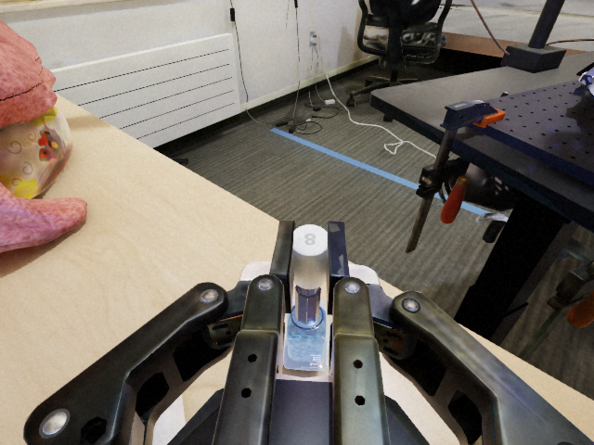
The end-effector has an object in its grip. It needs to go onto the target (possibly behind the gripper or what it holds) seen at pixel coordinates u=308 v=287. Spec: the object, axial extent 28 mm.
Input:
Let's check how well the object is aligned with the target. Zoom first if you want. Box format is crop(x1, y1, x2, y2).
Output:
crop(250, 180, 400, 330)
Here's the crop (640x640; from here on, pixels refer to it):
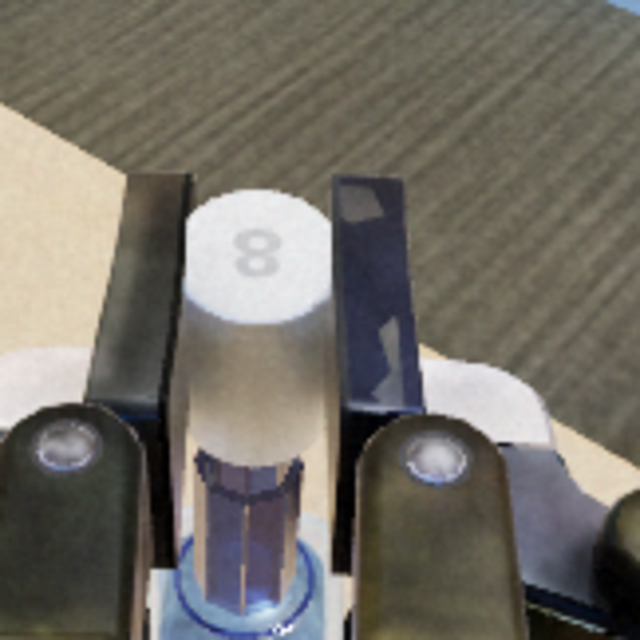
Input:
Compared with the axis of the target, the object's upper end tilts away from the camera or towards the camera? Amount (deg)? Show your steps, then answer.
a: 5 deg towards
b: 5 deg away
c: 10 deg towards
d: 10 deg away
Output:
If it were straight, the object would be seen about 41° from end-on
It's seen about 31° from end-on
Its upper end leans 41 - 31 = 10° towards the camera, so its leading end points away from the camera
Answer: c
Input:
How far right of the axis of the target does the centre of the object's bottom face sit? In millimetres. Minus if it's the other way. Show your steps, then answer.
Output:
Leading end at (254, 398), target at (248, 460)
Gap along the axis ≈ 15.3 mm
Pushed straight on, it lands at (251, 481)
Its miss has a component of 3.6 px right
Scale that way ≈ 8.17 px/mm
Offset = 3.6 / 8.17 = 0.4 mm
Answer: 0.4
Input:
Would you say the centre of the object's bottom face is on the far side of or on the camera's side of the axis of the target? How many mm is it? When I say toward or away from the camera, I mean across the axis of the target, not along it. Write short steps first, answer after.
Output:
Leading end at (254, 398), target at (248, 460)
Gap along the axis ≈ 15.3 mm
Pushed straight on, it lands at (251, 481)
Its miss has a component of 21.3 px towards the camera
Scale that way ≈ 6.58 px/mm
Offset = 21.3 / 6.58 = 3.2 mm
Answer: camera's side, 3.2 mm
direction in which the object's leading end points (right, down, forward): [0.02, 0.64, 0.77]
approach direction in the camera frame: [0.00, 0.76, 0.65]
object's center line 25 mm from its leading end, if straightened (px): (261, 237)
